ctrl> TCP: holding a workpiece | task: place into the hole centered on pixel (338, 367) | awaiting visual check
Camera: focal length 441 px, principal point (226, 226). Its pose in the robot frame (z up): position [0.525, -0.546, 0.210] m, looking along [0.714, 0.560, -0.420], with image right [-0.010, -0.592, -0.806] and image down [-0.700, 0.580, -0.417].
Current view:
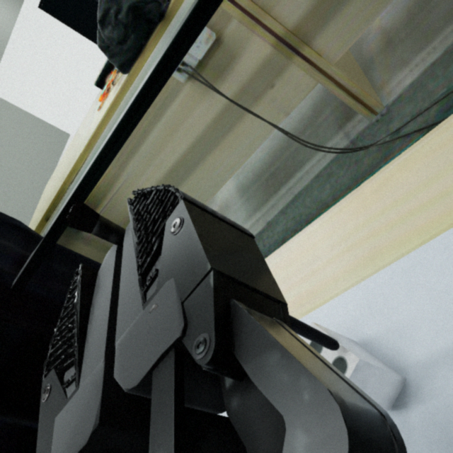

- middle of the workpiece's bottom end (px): (337, 347)
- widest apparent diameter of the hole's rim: 21 px
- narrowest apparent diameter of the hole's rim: 15 px
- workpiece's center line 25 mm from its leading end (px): (304, 330)
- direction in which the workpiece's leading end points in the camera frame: [0.77, 0.46, 0.44]
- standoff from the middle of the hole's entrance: 2.7 mm
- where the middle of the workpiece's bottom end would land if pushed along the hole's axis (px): (341, 348)
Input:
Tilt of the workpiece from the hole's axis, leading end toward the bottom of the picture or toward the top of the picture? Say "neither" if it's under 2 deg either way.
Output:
down
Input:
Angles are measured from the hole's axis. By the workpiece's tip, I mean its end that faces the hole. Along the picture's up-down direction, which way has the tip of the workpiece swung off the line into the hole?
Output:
Downward
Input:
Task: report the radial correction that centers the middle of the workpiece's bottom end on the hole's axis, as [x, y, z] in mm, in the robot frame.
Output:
[-8.8, 4.0, 0.0]
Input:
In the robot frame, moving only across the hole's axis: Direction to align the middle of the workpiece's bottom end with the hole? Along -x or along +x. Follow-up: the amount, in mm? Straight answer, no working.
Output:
8.8 mm -x
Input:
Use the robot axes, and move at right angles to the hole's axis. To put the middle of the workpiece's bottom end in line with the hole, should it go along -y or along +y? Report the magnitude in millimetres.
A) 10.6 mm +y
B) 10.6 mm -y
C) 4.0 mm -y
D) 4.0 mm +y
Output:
D
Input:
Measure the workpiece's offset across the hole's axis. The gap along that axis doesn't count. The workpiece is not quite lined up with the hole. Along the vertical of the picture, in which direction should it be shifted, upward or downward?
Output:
Downward
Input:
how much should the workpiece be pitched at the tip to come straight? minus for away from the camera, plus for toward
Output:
+2°
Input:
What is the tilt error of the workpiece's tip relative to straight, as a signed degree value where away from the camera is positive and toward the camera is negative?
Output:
+2°
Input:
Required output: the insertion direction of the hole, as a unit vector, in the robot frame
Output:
[0.00, 0.00, -1.00]
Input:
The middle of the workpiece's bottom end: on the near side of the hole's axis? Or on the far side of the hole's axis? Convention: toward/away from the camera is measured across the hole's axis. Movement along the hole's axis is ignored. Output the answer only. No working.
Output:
far side
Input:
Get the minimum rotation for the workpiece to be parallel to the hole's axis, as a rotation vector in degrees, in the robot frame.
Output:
[-3, -1, 0]
